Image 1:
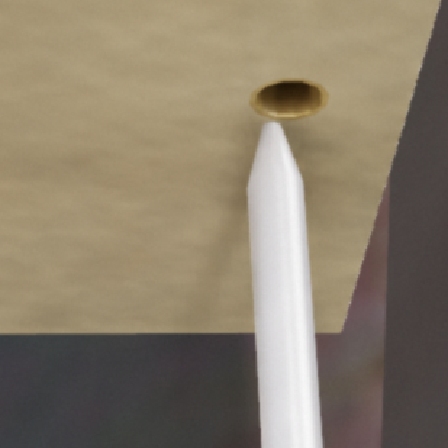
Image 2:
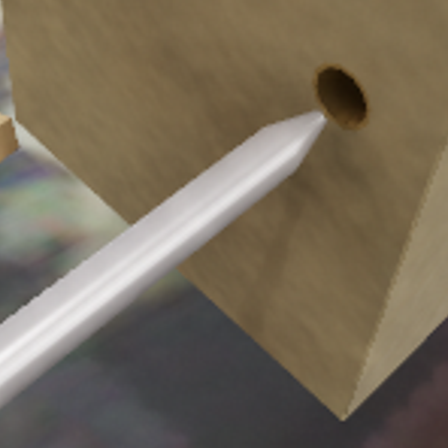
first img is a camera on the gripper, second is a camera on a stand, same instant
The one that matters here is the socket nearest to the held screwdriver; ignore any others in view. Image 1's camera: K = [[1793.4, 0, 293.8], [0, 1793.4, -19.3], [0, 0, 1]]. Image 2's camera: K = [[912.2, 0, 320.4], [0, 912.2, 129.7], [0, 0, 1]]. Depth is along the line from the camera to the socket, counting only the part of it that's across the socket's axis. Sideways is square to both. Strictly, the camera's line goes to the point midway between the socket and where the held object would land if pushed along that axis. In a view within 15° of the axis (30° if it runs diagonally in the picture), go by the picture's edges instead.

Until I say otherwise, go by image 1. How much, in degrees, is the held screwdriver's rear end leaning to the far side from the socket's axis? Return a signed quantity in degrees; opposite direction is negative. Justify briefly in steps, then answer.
Leading end at [271, 126]
20 mm back along its center line: [284, 329]
If it were straight, that would be at [282, 323]
The difference has a component of 6.8 px to the far side
At about 4.9 px/mm, that's 6.8 / 4.9 = 1.4 mm
Its rear end leans asin(1.4 / 20) = 4° that way, so its leading end points to the near side
Final answer: 4

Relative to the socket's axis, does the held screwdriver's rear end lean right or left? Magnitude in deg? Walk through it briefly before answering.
Leading end at [271, 126]
20 mm back along its center line: [284, 329]
If it were straight, that would be at [282, 323]
The difference has a component of 1.4 px right
At about 11.45 px/mm, that's 1.4 / 11.45 = 0.1 mm
Its rear end leans asin(0.1 / 20) = 0° that way
Final answer: 0 degrees

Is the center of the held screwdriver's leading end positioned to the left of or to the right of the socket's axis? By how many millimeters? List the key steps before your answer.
Leading end at [271, 126], socket at [289, 99]
Gap along the axis ≈ 0.9 mm
Pushed straight in, it lands at [271, 118]
Its miss has a component of 19.2 px left
Scale that way ≈ 10.74 px/mm
Offset = 19.2 / 10.74 = 1.8 mm
Final answer: 1.8 mm left

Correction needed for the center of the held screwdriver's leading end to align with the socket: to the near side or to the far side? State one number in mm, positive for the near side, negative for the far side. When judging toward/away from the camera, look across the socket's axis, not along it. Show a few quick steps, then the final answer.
Image 1: leading end at [271, 126], socket at [289, 99]
Image 2: leading end at [319, 118], socket at [341, 97]
Let g be the gap along the axis, d the offset away from image 1's camera, and s the offset to the right in image 1
s ≈ -1.8 mm
In image 1 it looks 2.4 mm out along the axis: 0.85 g + 0.53 d = 2.4
In image 2 it looks 0.5 mm across the axis (down is positive): 0.61 d + 0.8 s = 0.5
Solving: g = 0.8 mm, d = 3.2 mm
Final answer: 3.2
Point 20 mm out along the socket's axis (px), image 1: [301, 297]
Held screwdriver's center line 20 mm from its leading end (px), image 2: [167, 235]
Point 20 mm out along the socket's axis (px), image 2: [184, 203]
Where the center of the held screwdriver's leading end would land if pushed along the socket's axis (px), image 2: [325, 114]
